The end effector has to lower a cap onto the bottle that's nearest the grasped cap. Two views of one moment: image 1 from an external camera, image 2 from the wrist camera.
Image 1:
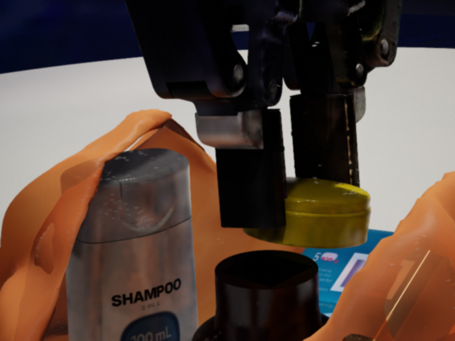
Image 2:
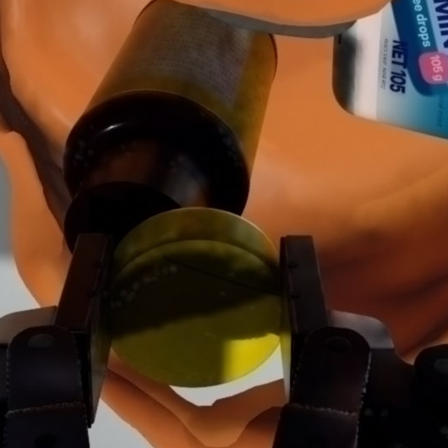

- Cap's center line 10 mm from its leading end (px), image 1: (307, 203)
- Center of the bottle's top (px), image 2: (130, 238)
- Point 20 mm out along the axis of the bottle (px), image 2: (108, 296)
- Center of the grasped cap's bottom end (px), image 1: (304, 234)
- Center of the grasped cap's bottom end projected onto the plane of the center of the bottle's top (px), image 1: (305, 254)
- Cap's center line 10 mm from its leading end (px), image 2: (195, 308)
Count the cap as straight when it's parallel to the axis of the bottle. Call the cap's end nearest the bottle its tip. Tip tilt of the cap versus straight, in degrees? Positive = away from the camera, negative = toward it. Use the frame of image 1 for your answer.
-9.4°
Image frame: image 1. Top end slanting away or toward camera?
away
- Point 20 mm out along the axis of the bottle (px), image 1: (264, 210)
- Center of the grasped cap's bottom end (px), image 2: (195, 277)
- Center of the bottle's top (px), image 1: (266, 269)
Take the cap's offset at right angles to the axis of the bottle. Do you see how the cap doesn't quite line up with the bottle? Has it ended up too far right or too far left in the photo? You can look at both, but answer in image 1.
It's ended up too far right.
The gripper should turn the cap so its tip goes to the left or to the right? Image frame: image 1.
So the tip goes to the right.
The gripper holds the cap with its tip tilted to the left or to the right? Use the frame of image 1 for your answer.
The tip is tilted to the left.
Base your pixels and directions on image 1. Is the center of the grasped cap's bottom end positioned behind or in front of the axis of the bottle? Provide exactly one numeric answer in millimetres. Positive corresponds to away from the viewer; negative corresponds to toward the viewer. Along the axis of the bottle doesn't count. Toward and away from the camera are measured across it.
12.0
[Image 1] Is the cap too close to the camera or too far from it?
Too far
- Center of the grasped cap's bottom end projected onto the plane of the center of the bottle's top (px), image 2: (200, 258)
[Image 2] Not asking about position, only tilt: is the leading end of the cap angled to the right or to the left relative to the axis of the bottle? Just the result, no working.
Left
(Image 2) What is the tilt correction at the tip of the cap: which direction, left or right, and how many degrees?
Right, 10.7°
